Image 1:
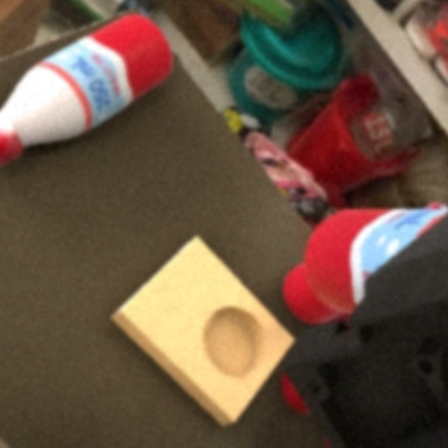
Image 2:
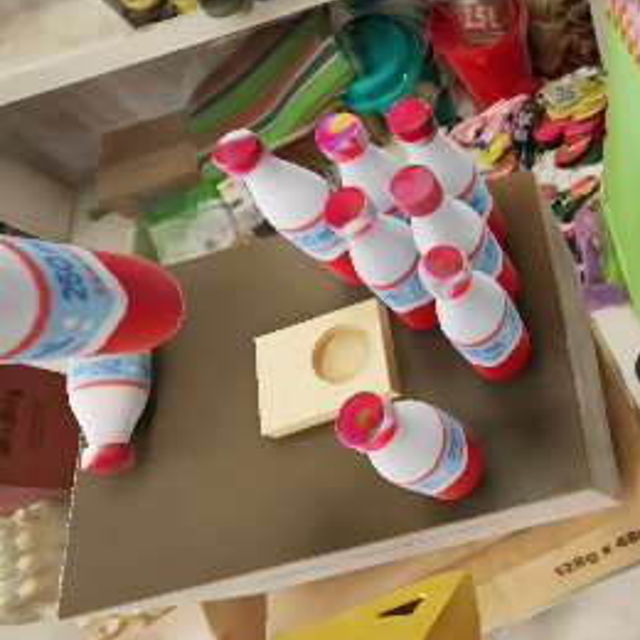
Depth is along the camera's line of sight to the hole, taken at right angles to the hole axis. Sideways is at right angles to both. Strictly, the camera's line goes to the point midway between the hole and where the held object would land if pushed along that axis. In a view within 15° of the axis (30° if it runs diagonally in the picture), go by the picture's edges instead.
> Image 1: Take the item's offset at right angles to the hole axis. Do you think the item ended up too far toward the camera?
Yes
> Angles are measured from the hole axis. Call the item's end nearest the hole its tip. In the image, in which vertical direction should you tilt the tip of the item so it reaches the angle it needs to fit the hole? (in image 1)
Down
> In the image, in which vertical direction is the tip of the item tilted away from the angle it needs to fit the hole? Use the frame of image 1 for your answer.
Up
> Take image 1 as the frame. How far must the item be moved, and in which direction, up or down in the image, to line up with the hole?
11.5 mm down
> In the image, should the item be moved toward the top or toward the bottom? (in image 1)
Bottom
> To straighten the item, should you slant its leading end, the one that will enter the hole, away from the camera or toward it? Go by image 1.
toward
